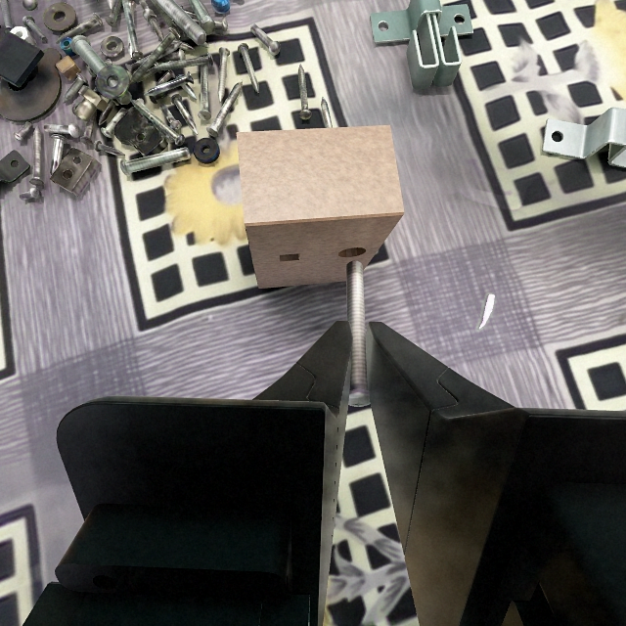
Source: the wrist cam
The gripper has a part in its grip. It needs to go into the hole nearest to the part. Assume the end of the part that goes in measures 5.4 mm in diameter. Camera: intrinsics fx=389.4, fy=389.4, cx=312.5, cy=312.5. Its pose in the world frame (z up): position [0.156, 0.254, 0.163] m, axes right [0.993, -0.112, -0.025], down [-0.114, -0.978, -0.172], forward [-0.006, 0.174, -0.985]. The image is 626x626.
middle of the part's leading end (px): (354,264)
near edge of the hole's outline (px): (351,248)
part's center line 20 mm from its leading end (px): (355,314)
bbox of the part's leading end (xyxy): [346, 259, 362, 269]
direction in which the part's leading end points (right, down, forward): [0.03, -0.85, 0.53]
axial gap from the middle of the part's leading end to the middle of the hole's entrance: 4 mm
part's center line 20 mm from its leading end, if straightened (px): (362,322)
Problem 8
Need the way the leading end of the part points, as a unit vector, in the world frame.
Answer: [0.13, 0.92, -0.38]
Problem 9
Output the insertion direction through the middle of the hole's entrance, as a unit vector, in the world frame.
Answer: [0.00, 1.00, 0.00]
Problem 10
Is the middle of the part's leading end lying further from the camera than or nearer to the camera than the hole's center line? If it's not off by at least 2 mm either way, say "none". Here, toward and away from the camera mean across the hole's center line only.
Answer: none
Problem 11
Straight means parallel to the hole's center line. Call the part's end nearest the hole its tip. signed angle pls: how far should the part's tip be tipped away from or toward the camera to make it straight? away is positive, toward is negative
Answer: -23°
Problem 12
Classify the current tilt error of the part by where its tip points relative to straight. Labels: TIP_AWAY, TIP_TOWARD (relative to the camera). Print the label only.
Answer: TIP_AWAY
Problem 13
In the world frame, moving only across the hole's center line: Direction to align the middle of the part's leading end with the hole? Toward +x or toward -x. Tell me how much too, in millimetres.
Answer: 0 mm
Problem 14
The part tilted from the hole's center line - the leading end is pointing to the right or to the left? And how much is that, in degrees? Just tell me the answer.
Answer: right, 5°
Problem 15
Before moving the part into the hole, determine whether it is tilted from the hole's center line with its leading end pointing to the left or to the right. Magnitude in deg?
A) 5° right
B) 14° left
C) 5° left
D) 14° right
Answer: A
